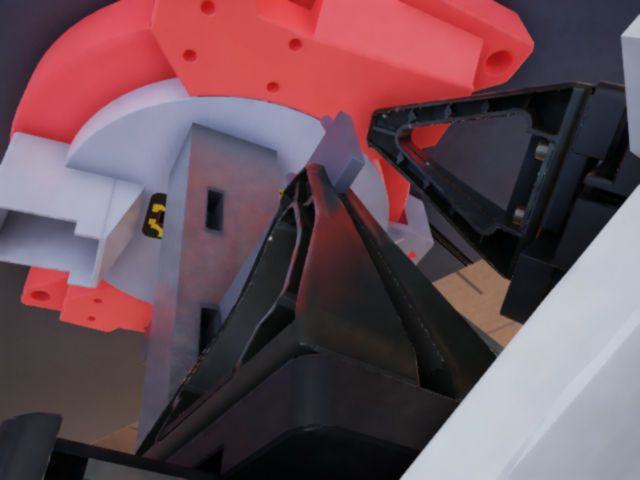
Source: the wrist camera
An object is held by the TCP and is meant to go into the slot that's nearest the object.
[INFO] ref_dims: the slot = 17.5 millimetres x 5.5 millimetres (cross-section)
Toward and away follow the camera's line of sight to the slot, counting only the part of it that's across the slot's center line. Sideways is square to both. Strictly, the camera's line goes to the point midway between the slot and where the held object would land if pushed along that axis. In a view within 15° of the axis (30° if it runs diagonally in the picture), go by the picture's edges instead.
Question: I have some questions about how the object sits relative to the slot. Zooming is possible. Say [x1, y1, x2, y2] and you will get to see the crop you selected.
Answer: [170, 270, 300, 400]
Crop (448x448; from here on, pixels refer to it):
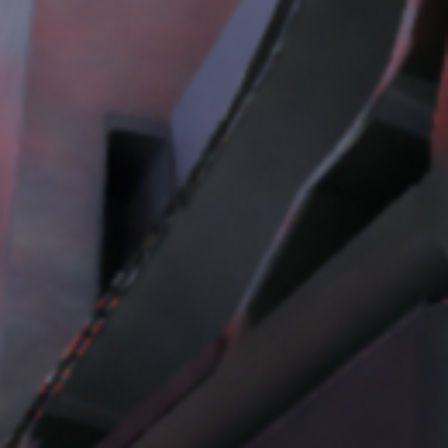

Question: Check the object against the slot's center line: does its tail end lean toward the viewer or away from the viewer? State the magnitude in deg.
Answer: away, 22°

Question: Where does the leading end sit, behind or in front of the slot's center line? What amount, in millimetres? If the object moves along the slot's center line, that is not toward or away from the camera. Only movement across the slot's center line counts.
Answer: behind, 3.6 mm

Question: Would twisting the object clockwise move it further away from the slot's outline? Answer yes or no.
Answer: Yes

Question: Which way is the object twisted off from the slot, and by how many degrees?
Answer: Clockwise, 4°

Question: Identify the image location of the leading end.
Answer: (194, 178)

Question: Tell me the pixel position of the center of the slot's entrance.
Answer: (135, 222)

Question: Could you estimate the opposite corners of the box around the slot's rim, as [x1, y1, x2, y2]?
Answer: [97, 126, 169, 324]

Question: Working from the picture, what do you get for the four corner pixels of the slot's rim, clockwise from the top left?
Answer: (108, 126), (169, 139), (163, 324), (97, 314)

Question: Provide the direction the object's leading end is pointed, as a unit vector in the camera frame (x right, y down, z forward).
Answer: [-0.53, 0.78, 0.33]

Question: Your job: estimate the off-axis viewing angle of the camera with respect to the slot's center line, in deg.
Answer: 35°

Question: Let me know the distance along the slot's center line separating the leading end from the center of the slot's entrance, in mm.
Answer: 4.8 mm

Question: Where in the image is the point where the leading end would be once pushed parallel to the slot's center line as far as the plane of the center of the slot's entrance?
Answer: (174, 206)
